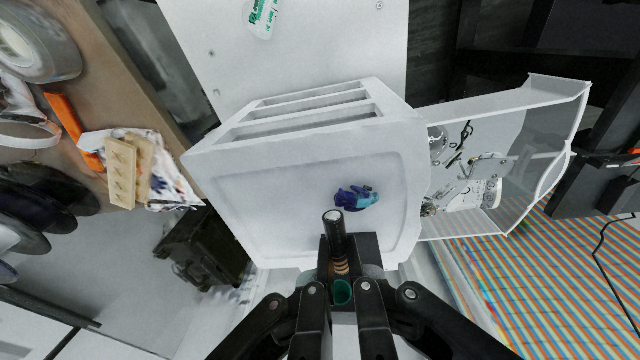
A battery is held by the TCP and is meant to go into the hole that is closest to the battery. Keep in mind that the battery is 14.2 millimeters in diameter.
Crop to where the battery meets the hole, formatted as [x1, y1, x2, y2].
[260, 210, 400, 350]
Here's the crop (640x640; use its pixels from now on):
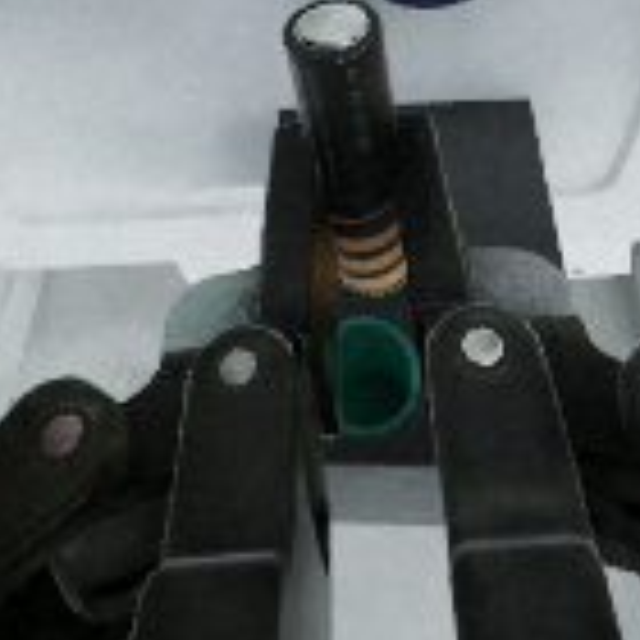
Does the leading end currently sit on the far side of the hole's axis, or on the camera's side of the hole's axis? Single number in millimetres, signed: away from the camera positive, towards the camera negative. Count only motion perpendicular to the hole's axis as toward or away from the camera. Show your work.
Leading end at (376, 262), hole at (363, 373)
Gap along the axis ≈ 28.7 mm
Pushed straight in, it lands at (390, 344)
Its miss has a component of 23.8 px away from the camera
Scale that way ≈ 5.75 px/mm
Offset = 23.8 / 5.75 = 4.1 mm
Final answer: +4.1
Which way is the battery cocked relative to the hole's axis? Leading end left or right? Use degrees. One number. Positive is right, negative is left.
0
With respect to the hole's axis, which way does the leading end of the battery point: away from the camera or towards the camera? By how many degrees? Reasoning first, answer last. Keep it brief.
Leading end at (376, 262)
50 mm back along its center line: (331, 28)
If it were straight, that would be at (342, 64)
The difference has a component of 40.9 px away from the camera
At about 5.59 px/mm, that's 40.9 / 5.59 = 7.3 mm
Its back end leans asin(7.3 / 50) = 8° that way, so its leading end points towards the camera
Final answer: towards, 8 degrees
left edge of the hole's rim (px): (316, 382)
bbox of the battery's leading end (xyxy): [336, 229, 416, 299]
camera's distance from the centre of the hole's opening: 18.3 cm
